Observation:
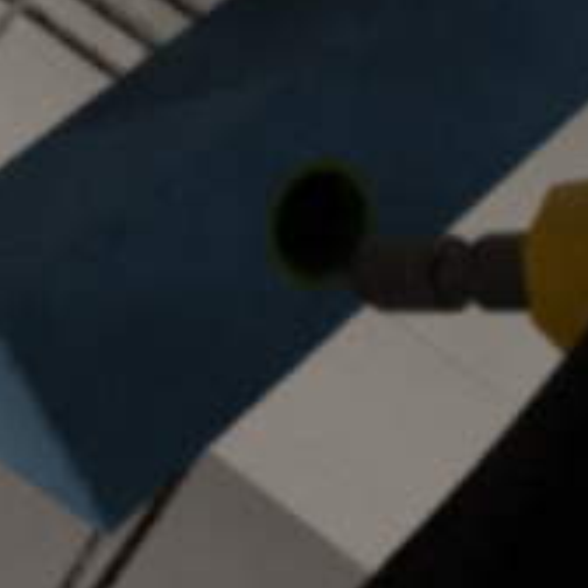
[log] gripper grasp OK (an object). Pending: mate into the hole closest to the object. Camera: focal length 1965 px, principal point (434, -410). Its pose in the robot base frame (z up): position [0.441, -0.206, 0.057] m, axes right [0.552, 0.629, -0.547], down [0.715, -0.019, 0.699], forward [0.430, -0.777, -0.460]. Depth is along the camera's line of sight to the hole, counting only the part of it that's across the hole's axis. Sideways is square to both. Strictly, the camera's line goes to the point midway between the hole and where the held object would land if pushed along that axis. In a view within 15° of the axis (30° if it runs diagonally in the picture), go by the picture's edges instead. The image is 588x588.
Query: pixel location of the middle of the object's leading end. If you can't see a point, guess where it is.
(352, 276)
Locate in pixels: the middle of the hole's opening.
(321, 223)
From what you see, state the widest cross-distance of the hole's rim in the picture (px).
111 px
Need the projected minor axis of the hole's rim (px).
88 px
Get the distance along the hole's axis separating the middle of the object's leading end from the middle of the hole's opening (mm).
15.9 mm
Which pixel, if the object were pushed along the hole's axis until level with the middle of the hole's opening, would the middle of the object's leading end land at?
(262, 244)
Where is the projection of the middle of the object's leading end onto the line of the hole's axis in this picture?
(414, 253)
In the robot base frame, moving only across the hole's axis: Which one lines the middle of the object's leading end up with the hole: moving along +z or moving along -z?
-z
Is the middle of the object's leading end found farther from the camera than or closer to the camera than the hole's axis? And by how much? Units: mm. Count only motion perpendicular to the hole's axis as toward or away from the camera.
closer, 5.5 mm
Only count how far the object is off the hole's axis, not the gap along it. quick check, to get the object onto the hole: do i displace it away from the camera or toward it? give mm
away from the camera, 5.5 mm
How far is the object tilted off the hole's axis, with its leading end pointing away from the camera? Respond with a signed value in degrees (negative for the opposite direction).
-1
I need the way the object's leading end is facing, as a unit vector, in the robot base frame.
[0.16, -0.97, 0.20]
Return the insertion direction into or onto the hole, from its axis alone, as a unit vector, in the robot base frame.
[0.11, -0.99, 0.00]
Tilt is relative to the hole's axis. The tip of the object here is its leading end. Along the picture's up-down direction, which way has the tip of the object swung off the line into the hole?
Downward
